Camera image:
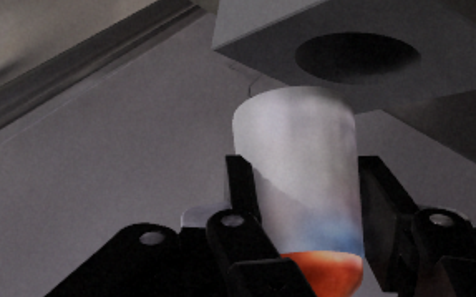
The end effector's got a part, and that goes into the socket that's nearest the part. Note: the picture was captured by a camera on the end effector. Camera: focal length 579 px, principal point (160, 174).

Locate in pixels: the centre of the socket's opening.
(356, 61)

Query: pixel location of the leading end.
(291, 113)

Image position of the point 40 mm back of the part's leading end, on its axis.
(303, 244)

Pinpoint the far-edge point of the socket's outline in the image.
(350, 84)

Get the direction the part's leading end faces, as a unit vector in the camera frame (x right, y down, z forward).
[0.00, -0.93, 0.36]

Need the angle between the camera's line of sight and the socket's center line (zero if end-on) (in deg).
65 degrees

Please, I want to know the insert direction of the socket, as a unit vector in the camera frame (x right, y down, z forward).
[0.19, -0.96, 0.20]

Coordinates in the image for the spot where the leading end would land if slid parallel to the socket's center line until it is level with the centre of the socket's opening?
(299, 58)

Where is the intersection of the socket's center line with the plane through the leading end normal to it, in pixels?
(348, 118)

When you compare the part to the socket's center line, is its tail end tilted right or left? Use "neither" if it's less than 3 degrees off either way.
Right

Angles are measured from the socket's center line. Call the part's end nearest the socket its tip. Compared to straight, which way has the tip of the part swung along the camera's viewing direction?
Away from the camera

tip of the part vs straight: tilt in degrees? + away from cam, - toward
+7°
